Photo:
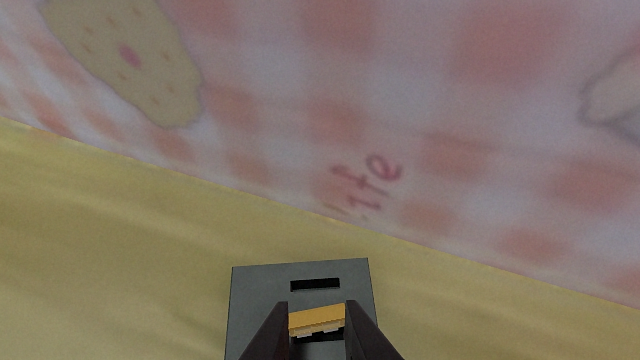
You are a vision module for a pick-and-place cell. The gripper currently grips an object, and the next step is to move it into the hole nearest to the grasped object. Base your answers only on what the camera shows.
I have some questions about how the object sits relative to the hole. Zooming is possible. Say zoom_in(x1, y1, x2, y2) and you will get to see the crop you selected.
zoom_in(270, 240, 390, 360)
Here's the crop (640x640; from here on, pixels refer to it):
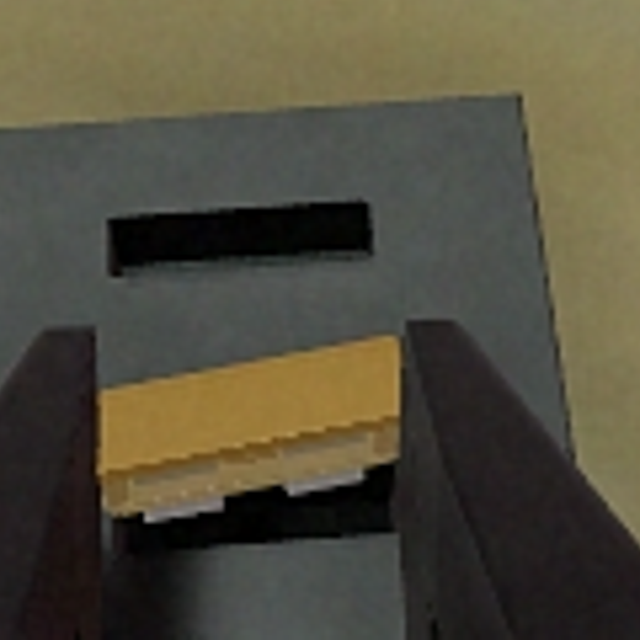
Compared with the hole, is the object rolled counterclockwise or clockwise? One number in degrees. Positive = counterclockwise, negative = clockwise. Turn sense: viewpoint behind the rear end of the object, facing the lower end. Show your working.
Across its lower end, its midline runs from [145, 518] to [362, 475]
Matched to the hole, that would run from [144, 505] to [364, 489]
So it's rolled about 7° counterclockwise
Answer: 7
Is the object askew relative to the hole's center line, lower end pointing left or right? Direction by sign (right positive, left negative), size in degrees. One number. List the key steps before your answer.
Lower end at [254, 497]
10 mm back along its center line: [249, 448]
If it were straight, that would be at [249, 458]
The difference has a component of 0.5 px left
At about 16.99 px/mm, that's 0.5 / 16.99 = 0.0 mm
Its rear end leans asin(0.0 / 10) = 0° that way
Answer: 0
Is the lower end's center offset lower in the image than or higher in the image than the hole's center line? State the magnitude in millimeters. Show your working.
Lower end at [254, 497], hole at [255, 508]
Gap along the axis ≈ 6.6 mm
Pushed straight in, it lands at [257, 519]
Its miss has a component of 11.7 px down in the image
Scale that way ≈ 16.22 px/mm
Offset = 11.7 / 16.22 = 0.7 mm
Answer: 0.7 mm lower
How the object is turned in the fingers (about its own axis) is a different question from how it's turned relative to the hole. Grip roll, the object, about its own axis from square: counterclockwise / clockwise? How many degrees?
9° counterclockwise
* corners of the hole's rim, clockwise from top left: [111, 483], [395, 463], [401, 533], [112, 554]
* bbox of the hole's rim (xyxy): [111, 463, 401, 554]
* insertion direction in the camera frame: [0.02, 0.58, 0.81]
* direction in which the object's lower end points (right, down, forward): [0.03, 0.63, 0.78]
